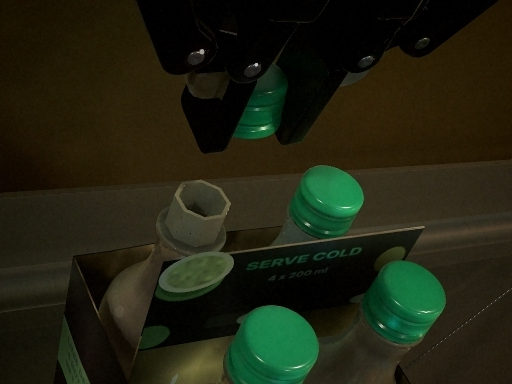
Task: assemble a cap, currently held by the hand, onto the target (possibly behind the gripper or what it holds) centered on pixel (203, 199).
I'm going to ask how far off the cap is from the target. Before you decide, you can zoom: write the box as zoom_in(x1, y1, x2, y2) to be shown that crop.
zoom_in(120, 20, 340, 240)
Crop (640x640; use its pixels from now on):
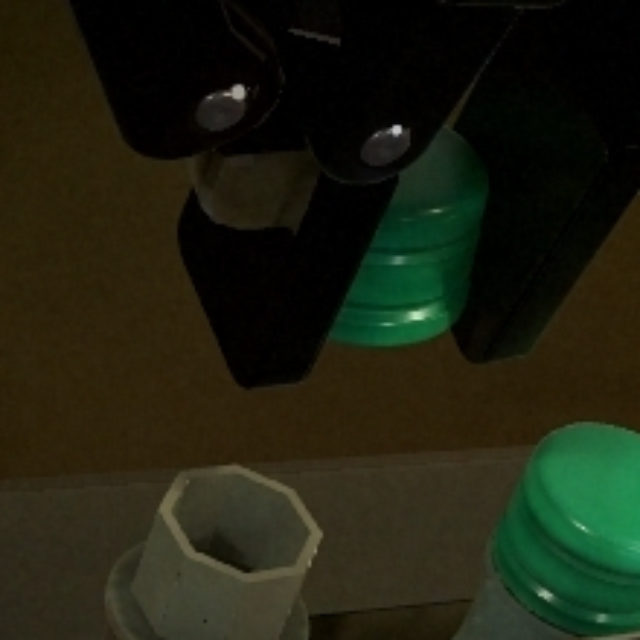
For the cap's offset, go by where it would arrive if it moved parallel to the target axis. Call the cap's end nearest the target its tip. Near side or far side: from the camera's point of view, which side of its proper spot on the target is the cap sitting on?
Far side
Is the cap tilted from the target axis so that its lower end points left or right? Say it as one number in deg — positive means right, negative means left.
8.7
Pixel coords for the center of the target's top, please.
(242, 521)
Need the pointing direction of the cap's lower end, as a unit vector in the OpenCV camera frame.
[-0.18, 0.79, 0.58]
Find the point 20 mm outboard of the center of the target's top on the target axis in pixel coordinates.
(288, 398)
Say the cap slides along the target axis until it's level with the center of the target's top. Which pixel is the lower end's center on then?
(266, 510)
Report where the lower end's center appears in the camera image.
(352, 286)
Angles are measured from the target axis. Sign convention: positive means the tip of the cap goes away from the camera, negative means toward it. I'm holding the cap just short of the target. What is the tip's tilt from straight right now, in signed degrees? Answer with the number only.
-4.0
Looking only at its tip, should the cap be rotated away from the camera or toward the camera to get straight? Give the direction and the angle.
Away from the camera, 4.0°
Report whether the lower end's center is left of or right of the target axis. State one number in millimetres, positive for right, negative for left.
2.3
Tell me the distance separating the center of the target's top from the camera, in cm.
27.2 cm
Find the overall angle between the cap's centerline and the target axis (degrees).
9.6 degrees
